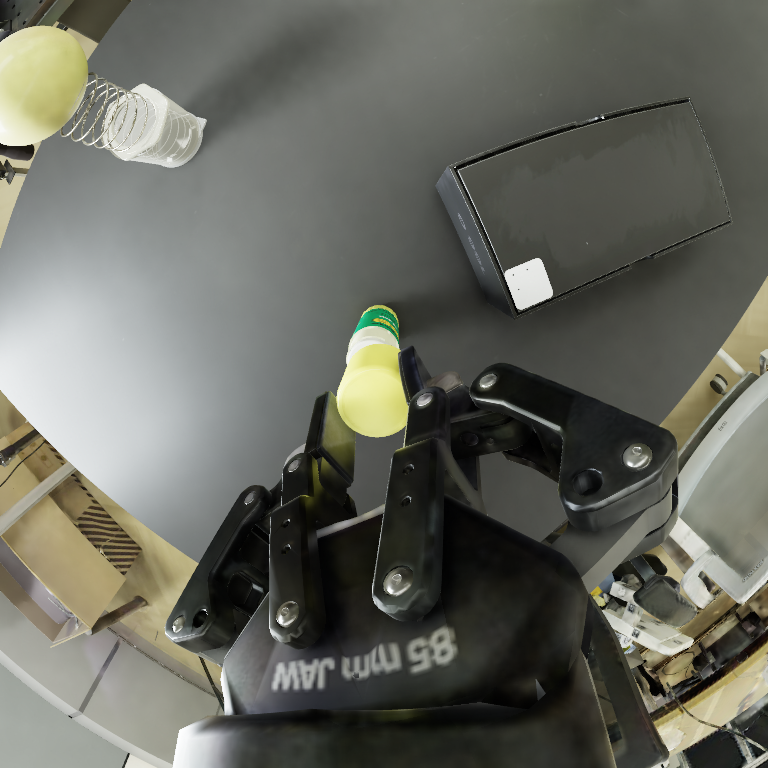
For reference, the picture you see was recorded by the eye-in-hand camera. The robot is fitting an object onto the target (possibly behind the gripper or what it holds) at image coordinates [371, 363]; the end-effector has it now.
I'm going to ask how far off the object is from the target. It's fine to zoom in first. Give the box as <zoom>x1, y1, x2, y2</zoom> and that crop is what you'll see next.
<zoom>330, 310, 460, 440</zoom>
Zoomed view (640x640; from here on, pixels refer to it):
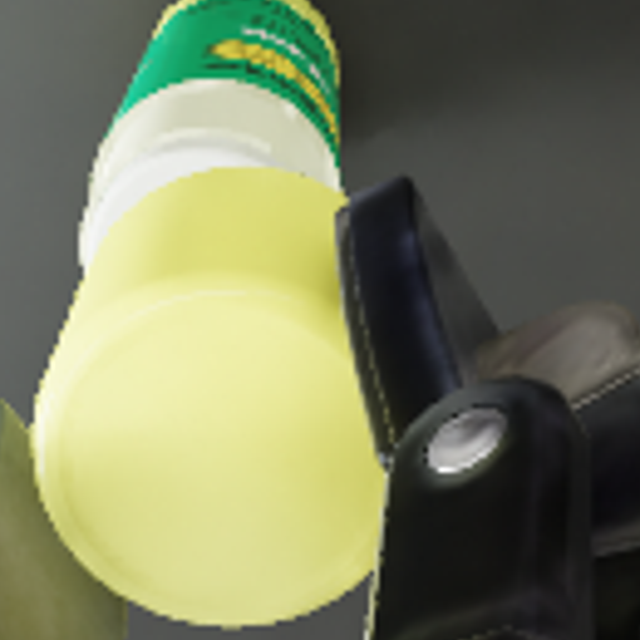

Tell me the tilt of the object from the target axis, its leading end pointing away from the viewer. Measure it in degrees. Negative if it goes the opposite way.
-3

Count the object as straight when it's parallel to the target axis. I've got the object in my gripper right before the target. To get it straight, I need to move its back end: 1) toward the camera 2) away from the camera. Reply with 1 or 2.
1

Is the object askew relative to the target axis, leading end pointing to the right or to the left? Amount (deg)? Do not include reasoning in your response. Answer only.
Right, 1°

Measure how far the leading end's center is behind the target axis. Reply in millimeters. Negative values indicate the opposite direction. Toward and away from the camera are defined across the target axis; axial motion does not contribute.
-3

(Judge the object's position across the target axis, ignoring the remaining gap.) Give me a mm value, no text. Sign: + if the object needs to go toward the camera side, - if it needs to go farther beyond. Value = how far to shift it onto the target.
-3
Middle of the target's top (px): (203, 263)
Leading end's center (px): (247, 327)
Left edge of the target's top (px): (85, 244)
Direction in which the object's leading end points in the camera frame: [0.05, -0.38, 0.92]
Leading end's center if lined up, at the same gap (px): (185, 351)
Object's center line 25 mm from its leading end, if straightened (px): (235, 427)
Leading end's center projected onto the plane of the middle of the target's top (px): (256, 242)
